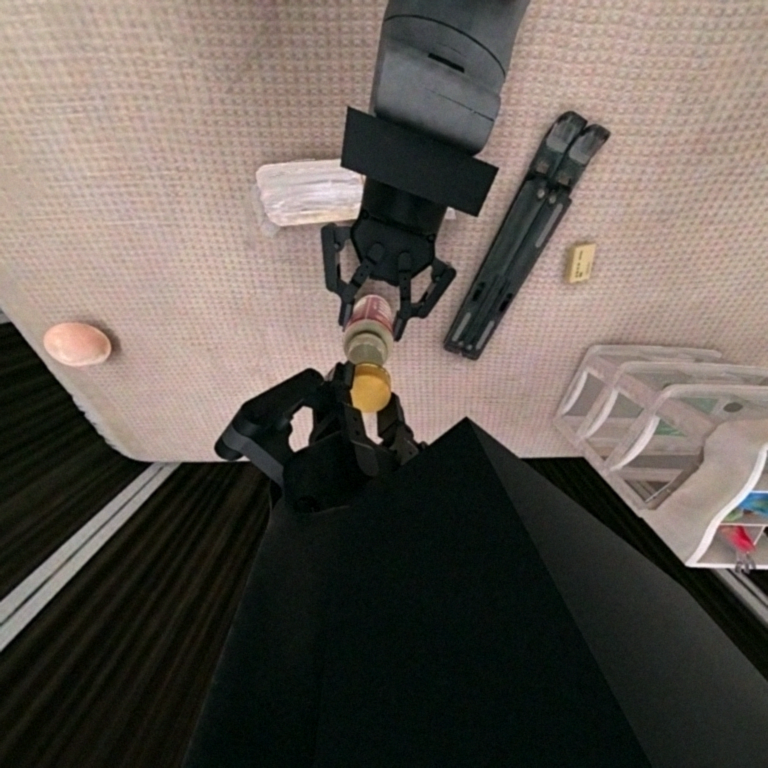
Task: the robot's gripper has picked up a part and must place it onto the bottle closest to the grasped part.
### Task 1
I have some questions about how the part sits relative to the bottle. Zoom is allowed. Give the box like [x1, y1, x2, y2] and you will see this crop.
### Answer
[320, 310, 420, 410]
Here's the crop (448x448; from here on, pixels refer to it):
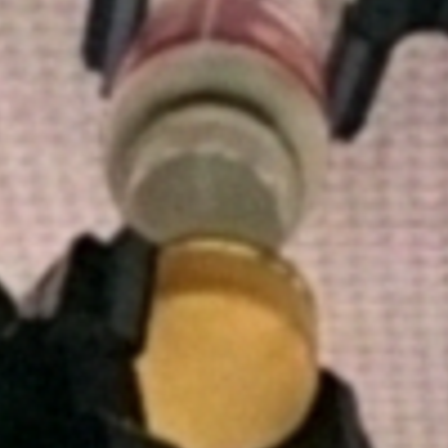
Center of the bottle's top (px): x=204, y=225
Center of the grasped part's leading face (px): x=214, y=323
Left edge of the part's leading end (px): x=108, y=307
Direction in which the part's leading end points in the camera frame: [0.03, -0.59, 0.80]
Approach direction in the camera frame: [0.01, -0.51, 0.86]
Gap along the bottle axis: 19.6 mm
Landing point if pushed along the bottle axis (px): x=220, y=274
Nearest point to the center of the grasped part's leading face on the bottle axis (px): x=196, y=271
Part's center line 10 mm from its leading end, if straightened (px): x=210, y=351
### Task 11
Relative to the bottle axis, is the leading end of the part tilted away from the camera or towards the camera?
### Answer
Towards
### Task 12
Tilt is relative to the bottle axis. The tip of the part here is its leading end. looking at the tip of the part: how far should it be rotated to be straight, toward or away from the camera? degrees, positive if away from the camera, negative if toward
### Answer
+6°
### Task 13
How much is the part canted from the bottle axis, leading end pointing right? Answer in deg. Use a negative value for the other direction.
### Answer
0
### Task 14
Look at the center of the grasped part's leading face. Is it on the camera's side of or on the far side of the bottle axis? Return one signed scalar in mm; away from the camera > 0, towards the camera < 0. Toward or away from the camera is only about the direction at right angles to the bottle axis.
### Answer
10.4
